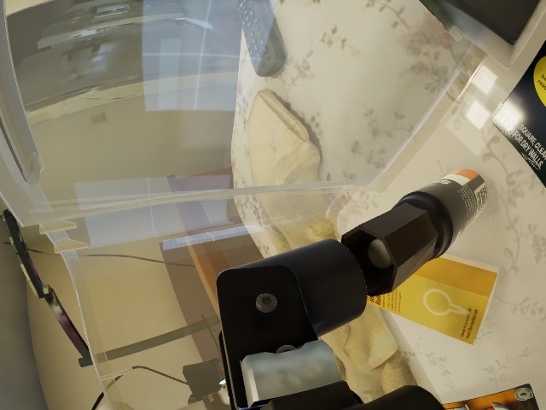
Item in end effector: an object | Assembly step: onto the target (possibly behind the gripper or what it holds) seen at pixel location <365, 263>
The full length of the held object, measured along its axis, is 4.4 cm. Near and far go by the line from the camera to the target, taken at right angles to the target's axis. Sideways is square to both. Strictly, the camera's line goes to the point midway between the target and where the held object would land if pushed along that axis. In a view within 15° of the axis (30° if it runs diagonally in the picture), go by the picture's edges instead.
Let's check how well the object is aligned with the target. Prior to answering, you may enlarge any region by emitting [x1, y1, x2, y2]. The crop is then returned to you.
[290, 190, 430, 330]
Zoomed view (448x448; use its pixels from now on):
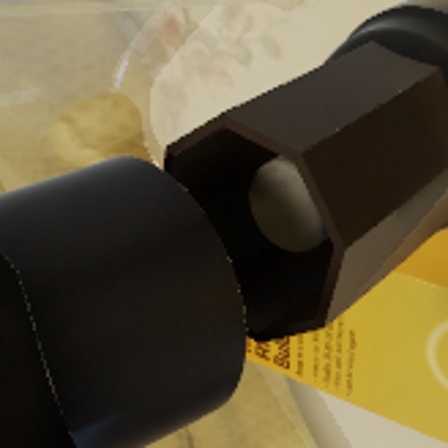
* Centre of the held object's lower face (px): (153, 288)
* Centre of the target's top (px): (243, 235)
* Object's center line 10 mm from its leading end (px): (86, 316)
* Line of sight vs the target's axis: 48 degrees
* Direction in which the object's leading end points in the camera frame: [0.91, -0.21, 0.37]
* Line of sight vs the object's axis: 59 degrees
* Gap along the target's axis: 0.51 cm
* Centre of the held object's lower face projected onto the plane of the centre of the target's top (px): (181, 272)

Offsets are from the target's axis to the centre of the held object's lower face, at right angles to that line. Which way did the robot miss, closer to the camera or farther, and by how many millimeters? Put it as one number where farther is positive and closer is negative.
+13.6 mm

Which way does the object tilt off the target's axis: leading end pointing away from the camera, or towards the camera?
Towards

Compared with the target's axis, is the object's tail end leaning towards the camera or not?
No

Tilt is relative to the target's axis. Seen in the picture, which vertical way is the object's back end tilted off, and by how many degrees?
Up, 5°
